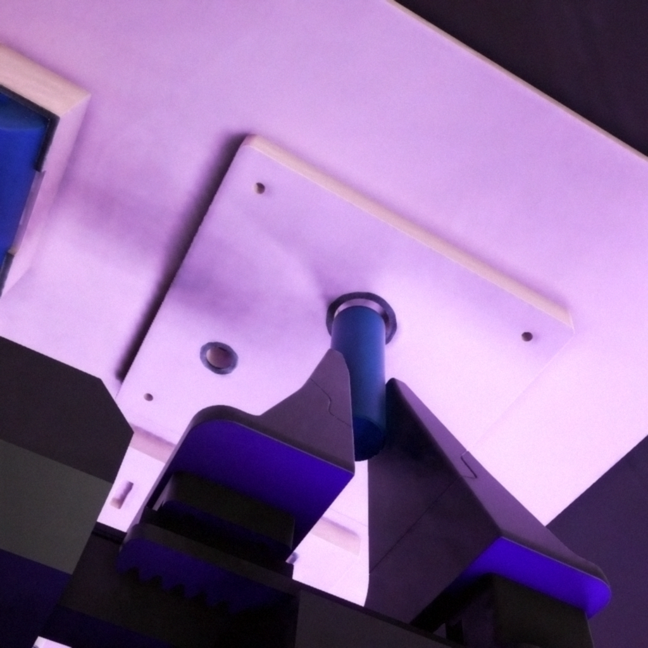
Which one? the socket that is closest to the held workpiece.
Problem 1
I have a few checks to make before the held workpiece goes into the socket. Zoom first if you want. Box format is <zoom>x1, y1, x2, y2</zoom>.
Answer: <zoom>250, 260, 460, 470</zoom>
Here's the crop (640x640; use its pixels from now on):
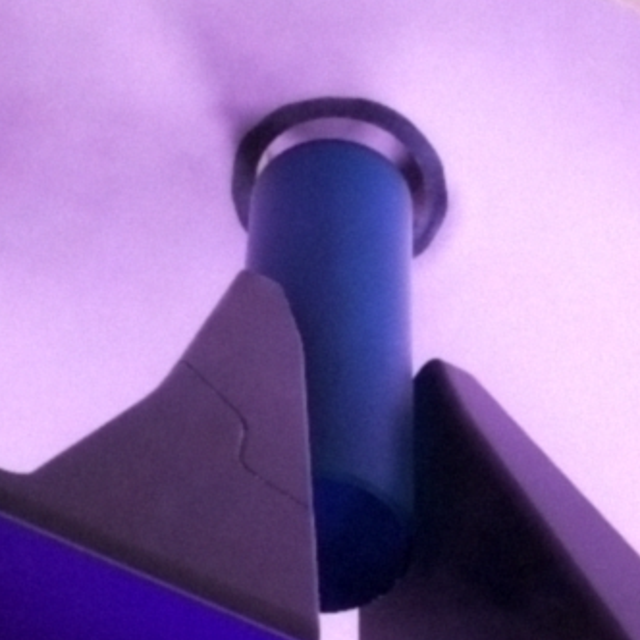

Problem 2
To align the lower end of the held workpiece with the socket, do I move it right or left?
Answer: right

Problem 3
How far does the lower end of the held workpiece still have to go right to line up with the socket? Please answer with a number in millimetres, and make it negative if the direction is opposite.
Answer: 0.6

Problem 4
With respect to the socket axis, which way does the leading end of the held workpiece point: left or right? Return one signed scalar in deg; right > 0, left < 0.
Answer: -5

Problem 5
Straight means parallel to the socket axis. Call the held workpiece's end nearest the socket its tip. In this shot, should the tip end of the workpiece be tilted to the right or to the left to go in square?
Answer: It should be tilted to the right.
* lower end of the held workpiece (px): (331, 203)
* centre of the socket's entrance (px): (339, 190)
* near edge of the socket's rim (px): (353, 118)
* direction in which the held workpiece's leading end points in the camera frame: [0.06, -0.56, 0.83]
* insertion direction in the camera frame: [0.14, -0.54, 0.83]
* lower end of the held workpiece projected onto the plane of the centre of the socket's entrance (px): (334, 186)
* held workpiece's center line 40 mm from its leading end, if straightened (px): (282, 461)
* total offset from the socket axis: 0.7 mm
